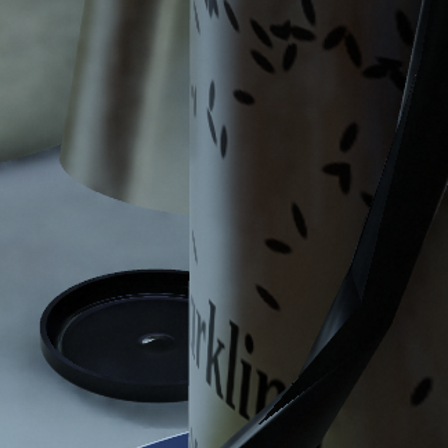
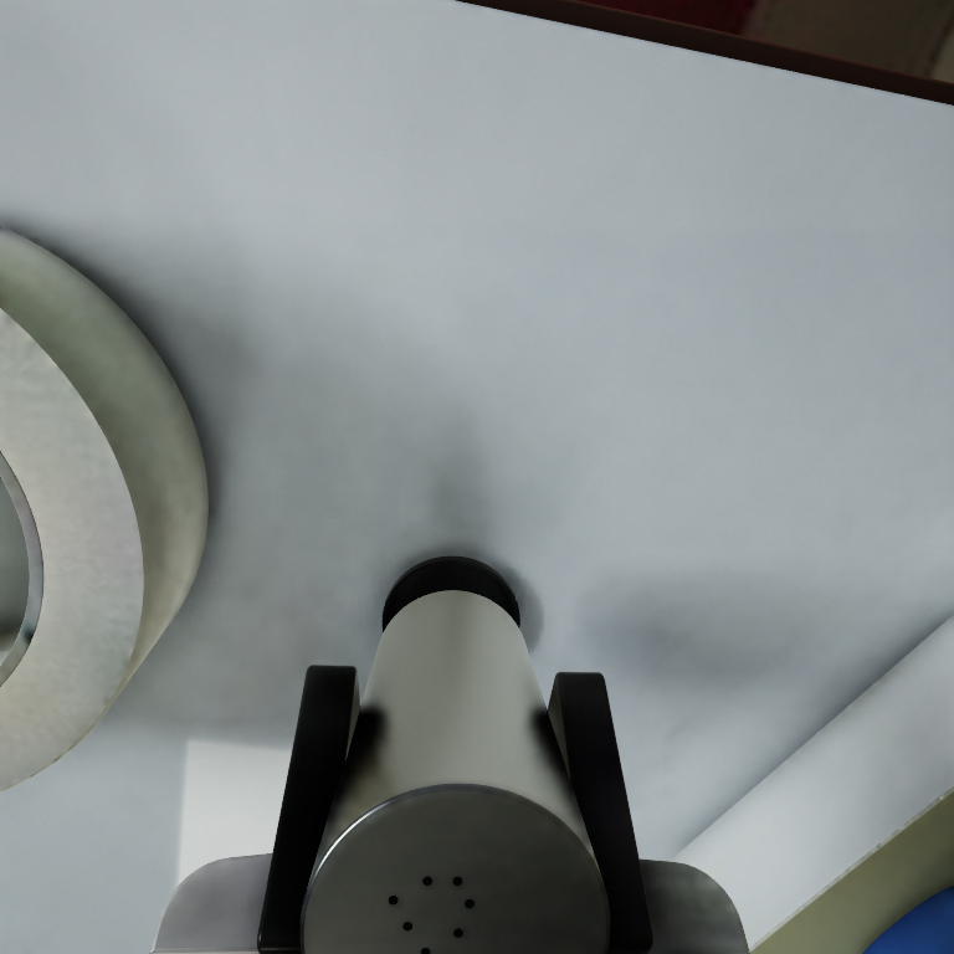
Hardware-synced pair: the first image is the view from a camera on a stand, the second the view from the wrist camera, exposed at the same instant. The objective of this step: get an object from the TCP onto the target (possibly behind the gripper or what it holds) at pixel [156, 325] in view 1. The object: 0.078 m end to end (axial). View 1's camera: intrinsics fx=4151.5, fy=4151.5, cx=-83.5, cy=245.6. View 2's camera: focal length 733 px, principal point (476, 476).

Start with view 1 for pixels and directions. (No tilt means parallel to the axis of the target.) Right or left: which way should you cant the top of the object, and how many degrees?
Left, 9 degrees
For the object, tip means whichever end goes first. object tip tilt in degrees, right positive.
-9
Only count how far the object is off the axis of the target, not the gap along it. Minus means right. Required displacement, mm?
2 mm
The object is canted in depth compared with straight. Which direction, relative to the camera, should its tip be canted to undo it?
Away from the camera
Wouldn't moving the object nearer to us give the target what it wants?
Yes
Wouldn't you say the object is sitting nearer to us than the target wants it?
No
